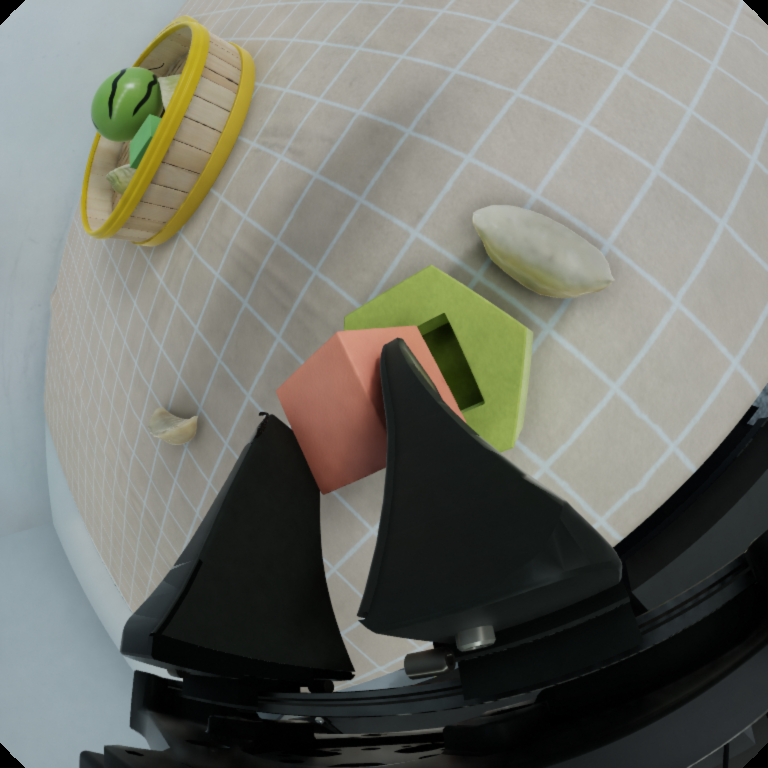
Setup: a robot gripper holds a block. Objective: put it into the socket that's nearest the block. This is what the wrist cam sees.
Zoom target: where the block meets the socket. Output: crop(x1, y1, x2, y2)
crop(280, 230, 570, 520)
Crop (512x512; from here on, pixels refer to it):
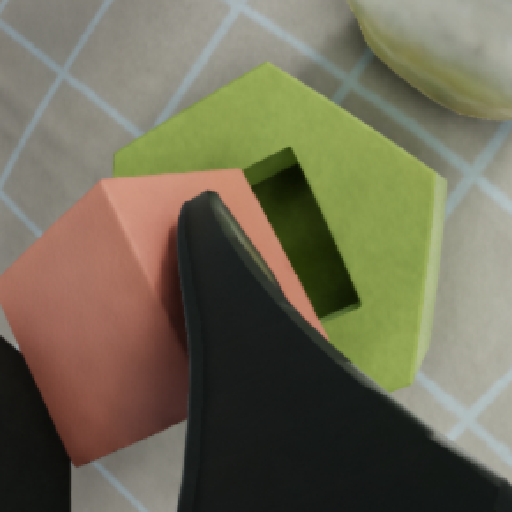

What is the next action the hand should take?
Swing the block's tail end 13° to the near side, pivoting on its leading end. Roll it 5° clockwise, as seen from its tail end. Move the block 4.8 mm toward the top of the picture and 2.6 mm to the near side. Then push it straight in.

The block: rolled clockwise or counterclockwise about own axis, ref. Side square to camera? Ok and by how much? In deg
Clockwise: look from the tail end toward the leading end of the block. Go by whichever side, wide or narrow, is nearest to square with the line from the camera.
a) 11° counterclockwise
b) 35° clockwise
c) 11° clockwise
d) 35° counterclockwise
a
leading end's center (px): (219, 293)
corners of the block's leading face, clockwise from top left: (126, 254), (240, 166), (332, 341), (199, 404)
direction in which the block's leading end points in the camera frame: [0.63, -0.17, 0.76]
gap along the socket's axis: 14.5 mm
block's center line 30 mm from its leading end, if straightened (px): (137, 319)
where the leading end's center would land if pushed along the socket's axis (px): (247, 284)
